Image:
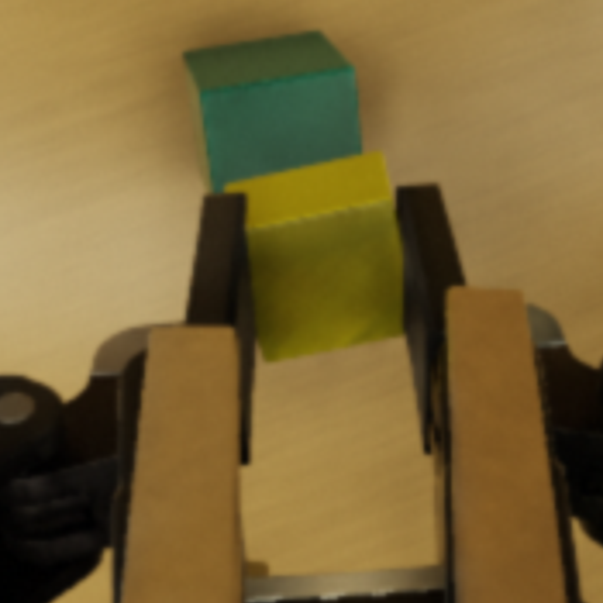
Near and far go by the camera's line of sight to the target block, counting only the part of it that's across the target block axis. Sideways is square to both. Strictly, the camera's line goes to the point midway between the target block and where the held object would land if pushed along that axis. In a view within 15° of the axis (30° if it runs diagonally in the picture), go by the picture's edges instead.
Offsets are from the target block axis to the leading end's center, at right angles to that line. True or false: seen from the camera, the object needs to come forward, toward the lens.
True
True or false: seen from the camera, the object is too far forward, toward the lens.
False
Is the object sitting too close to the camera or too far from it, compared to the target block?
Too far
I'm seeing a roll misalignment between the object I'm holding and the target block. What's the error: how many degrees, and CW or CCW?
9° CCW
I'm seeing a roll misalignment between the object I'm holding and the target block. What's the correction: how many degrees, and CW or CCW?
9° CW
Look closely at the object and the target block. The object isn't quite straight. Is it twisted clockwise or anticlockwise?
anticlockwise
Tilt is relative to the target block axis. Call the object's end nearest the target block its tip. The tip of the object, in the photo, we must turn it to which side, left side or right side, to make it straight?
left
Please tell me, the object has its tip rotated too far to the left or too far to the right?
Too far to the right.
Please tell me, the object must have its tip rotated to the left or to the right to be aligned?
To the left.
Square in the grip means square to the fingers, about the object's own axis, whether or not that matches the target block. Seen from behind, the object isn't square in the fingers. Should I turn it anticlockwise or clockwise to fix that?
clockwise
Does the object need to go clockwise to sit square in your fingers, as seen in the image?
Yes
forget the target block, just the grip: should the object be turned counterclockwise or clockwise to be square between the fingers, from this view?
clockwise
